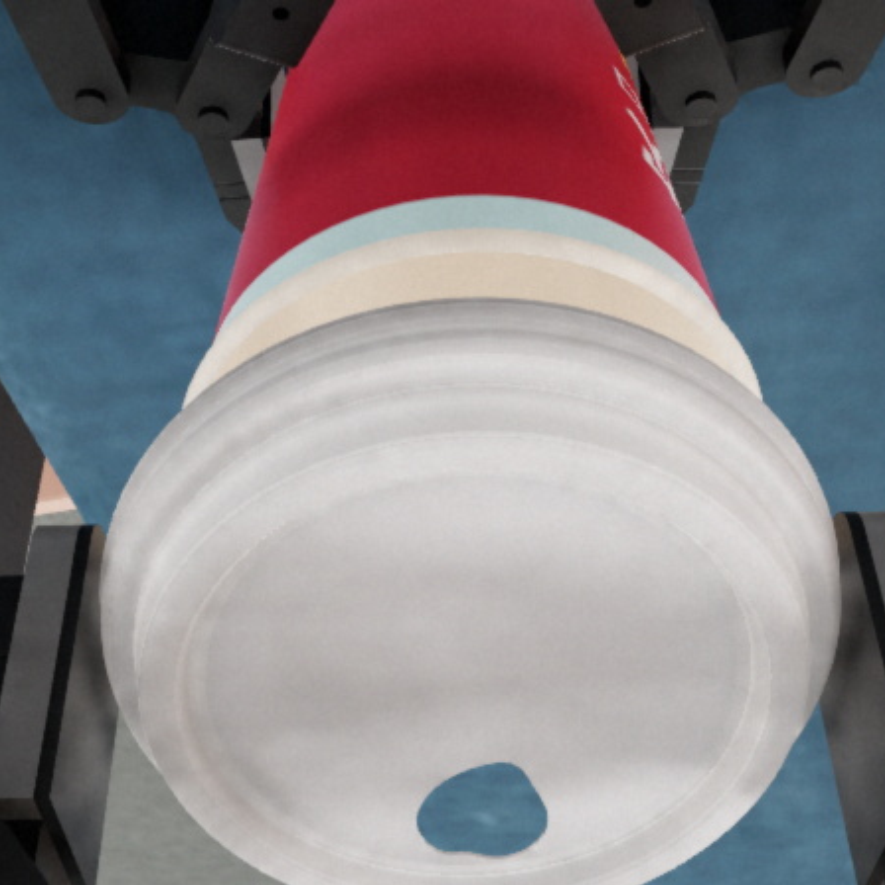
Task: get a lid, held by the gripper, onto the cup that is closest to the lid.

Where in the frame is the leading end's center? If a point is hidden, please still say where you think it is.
[465, 626]
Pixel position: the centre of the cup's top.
[469, 471]
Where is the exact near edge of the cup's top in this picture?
[461, 237]
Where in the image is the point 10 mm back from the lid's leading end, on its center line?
[469, 686]
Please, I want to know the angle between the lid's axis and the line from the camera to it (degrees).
41°
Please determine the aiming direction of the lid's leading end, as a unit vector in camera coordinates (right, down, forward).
[0.01, -0.65, 0.76]
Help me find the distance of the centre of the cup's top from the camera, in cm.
19.9 cm
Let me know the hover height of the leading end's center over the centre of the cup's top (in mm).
36 mm
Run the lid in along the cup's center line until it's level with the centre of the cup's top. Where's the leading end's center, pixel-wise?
[457, 397]
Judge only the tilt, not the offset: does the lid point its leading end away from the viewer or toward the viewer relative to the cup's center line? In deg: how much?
away, 13°
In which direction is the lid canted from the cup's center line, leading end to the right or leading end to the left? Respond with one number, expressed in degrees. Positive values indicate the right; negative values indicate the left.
-1
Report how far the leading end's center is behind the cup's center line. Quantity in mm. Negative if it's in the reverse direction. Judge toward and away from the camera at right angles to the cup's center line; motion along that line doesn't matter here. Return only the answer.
-14
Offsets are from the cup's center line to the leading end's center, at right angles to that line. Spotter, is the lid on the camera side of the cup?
Yes
